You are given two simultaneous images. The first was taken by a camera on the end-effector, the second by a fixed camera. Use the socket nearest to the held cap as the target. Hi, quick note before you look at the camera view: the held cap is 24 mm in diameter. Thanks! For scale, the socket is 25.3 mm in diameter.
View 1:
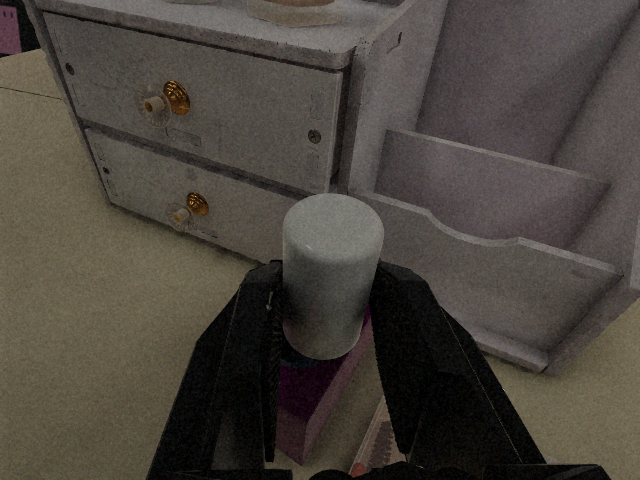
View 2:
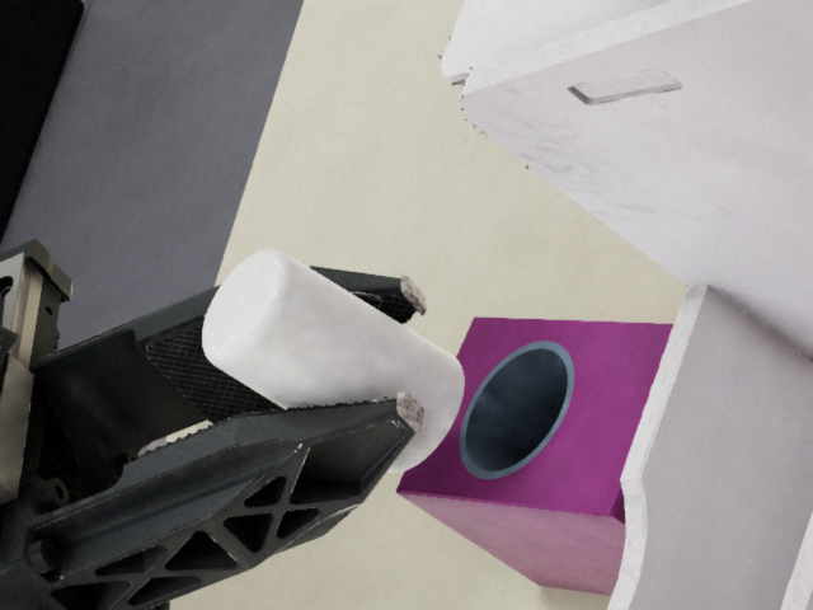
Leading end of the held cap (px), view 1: (321, 323)
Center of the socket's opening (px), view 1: (300, 330)
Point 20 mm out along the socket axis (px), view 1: (302, 294)
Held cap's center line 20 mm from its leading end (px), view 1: (326, 283)
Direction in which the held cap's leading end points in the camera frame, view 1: [-0.06, 0.71, 0.70]
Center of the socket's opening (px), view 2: (516, 409)
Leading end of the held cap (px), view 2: (419, 413)
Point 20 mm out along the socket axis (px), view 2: (440, 357)
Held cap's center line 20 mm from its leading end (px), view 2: (336, 362)
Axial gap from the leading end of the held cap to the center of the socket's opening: 16 mm
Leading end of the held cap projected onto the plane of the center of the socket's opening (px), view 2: (482, 455)
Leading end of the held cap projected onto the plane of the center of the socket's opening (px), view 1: (318, 352)
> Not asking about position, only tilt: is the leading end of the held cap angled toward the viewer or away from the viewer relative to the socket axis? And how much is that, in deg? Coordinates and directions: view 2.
2° toward
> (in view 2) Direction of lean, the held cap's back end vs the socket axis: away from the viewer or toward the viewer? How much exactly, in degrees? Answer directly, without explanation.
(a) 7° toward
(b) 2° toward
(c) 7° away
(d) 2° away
d
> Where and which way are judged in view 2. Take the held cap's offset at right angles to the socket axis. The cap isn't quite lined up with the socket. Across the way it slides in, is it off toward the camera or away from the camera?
away
